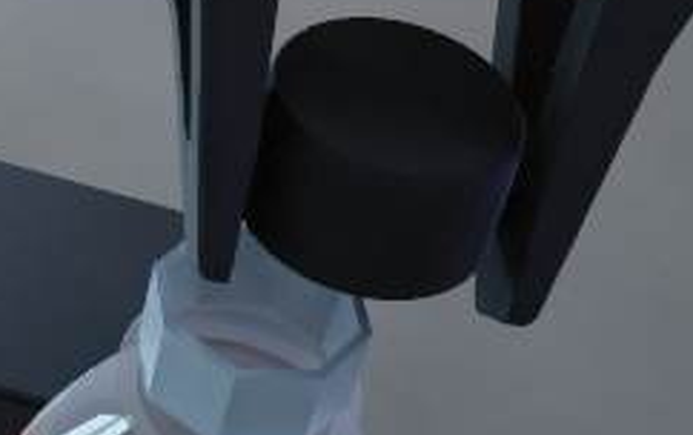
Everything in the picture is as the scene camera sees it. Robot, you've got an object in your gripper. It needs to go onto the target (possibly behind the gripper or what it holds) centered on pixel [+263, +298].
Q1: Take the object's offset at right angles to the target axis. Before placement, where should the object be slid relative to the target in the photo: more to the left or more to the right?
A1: It should be slid more to the left.
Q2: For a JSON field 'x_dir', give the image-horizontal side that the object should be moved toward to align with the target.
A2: left
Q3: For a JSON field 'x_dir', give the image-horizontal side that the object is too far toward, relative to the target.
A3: right
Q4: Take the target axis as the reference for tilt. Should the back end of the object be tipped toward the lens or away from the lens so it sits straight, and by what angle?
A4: Toward the lens, 4°
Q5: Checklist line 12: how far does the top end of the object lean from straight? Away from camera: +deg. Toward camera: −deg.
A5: 4°
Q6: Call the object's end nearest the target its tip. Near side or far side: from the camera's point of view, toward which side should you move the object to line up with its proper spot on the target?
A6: Near side
